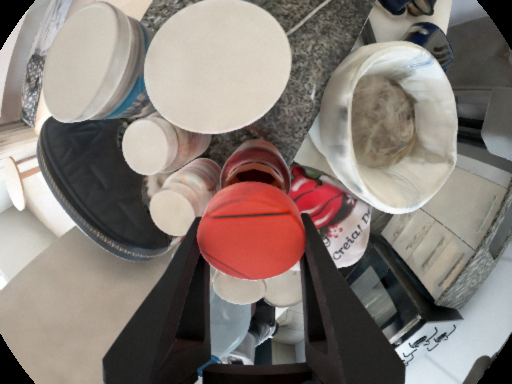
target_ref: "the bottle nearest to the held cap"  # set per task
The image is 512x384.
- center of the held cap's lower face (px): [252, 225]
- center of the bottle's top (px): [253, 198]
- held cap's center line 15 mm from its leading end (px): [251, 246]
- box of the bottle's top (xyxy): [221, 167, 286, 226]
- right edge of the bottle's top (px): [285, 201]
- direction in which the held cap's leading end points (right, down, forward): [0.02, -0.47, 0.88]
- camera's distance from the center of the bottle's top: 12.6 cm
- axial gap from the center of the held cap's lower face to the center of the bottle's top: 32 mm
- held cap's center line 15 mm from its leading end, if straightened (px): [250, 242]
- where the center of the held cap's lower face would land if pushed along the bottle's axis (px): [254, 199]
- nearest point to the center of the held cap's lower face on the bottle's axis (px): [251, 224]
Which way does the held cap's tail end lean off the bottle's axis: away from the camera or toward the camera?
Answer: away
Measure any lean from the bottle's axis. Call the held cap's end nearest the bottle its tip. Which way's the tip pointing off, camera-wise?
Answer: Toward the camera.
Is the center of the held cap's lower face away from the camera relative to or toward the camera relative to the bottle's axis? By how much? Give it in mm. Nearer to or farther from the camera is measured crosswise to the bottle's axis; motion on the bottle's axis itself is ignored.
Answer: 0 mm
